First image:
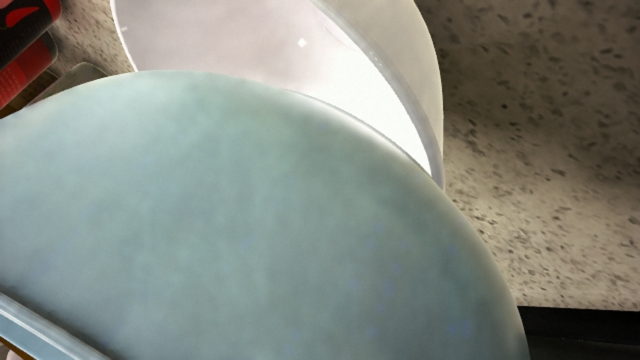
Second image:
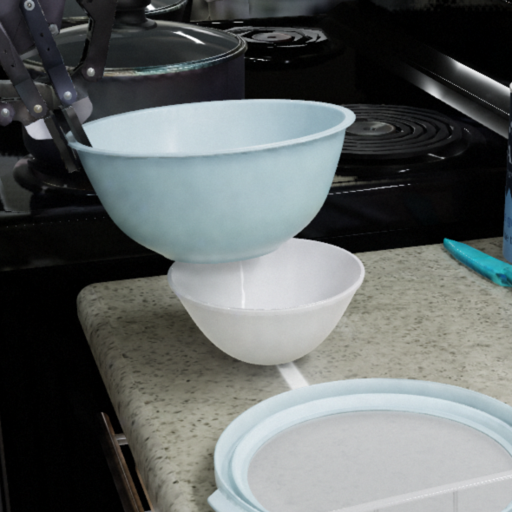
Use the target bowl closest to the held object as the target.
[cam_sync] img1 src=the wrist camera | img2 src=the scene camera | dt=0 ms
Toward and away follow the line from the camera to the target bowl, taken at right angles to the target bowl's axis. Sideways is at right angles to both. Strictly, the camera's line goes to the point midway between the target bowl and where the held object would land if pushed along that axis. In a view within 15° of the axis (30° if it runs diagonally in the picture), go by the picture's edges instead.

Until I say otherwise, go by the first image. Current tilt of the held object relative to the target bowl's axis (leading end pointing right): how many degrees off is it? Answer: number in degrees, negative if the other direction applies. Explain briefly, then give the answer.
Leading end at (329, 182)
50 mm back along its center line: (240, 327)
If it were straight, that would be at (225, 317)
The difference has a component of 18.2 px right
At about 3.76 px/mm, that's 18.2 / 3.76 = 4.8 mm
Its rear end leans asin(4.8 / 50) = 6° that way, so its leading end points left
Answer: -6
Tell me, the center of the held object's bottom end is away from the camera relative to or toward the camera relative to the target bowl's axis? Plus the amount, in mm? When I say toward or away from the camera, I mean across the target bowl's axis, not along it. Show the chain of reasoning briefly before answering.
The first image: leading end at (329, 182), target bowl at (264, 110)
The second image: leading end at (222, 246), target bowl at (266, 273)
Let g be the gap along the axis, d the offset away from the first image's camera, and s the offset to the right in the first image
s ≈ 29.6 mm
In the first image it looks 2.9 mm out along the axis: 0.89 g + 0.44 d - 0.03 s = 2.9
In the second image it looks -28.6 mm across the axis (right is positive): 0.87 d - 0.49 s = -28.6
Solving: g = 12.3 mm, d = -16.2 mm
Answer: Toward, 16.2 mm
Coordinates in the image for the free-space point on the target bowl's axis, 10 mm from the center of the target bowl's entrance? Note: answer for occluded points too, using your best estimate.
(245, 131)
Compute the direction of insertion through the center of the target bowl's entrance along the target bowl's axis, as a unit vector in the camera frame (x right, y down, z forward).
[0.56, -0.71, 0.42]
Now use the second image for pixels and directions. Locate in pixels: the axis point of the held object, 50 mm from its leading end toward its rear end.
(215, 172)
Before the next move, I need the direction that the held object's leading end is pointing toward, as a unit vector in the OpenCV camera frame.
[0.06, 0.94, 0.32]
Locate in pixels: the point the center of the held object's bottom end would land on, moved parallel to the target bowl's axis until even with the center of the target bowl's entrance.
(222, 264)
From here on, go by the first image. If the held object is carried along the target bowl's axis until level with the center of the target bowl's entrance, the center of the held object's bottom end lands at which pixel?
(352, 152)
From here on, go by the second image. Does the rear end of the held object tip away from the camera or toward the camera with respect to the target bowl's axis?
Away
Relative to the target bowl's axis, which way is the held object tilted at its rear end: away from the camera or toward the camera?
Away
